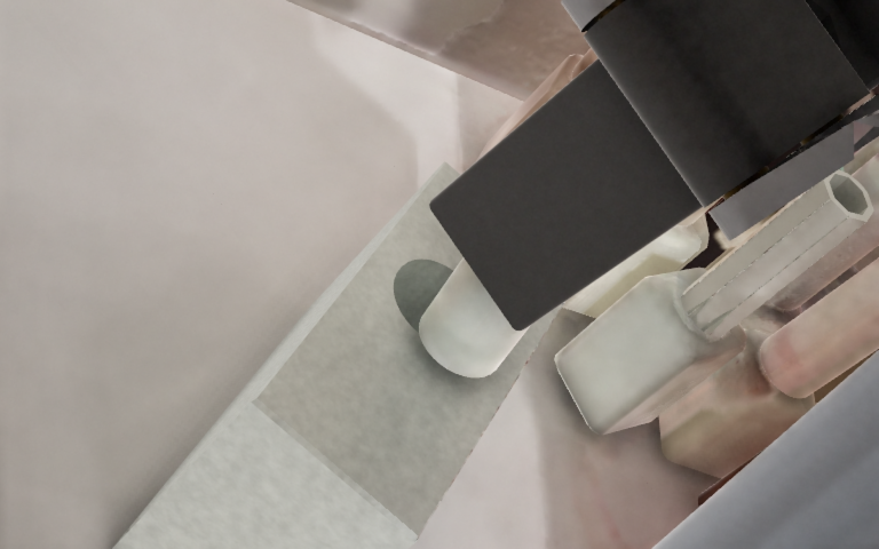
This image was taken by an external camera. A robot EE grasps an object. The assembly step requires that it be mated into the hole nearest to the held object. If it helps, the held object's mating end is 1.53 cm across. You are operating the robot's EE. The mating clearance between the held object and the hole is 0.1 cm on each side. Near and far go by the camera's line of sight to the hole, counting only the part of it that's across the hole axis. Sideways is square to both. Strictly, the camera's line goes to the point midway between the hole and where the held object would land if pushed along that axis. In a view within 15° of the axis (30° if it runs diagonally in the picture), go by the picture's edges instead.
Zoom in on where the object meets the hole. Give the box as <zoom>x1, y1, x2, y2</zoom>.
<zoom>290, 200, 620, 530</zoom>
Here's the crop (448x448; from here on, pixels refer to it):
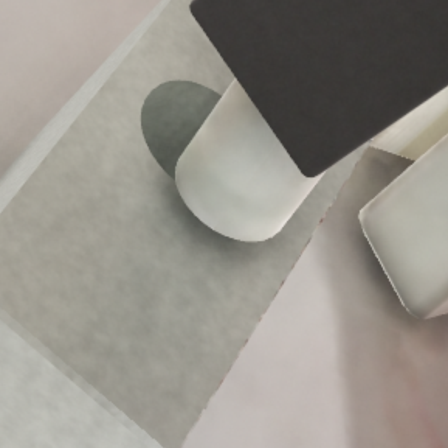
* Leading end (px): [225, 199]
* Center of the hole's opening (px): [201, 138]
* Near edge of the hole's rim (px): [165, 172]
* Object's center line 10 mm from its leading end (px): [262, 149]
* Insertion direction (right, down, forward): [-0.53, 0.53, 0.67]
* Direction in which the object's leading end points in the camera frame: [-0.44, 0.62, 0.65]
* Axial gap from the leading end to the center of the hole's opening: 1.0 mm
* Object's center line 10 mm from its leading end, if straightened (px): [270, 157]
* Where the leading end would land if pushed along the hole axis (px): [220, 204]
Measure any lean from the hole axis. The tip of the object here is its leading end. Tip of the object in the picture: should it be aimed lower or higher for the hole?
higher
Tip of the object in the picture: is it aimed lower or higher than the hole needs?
lower
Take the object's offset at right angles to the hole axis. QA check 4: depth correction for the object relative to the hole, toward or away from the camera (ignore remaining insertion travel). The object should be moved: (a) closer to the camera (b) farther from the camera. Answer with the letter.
b
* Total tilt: 8 deg
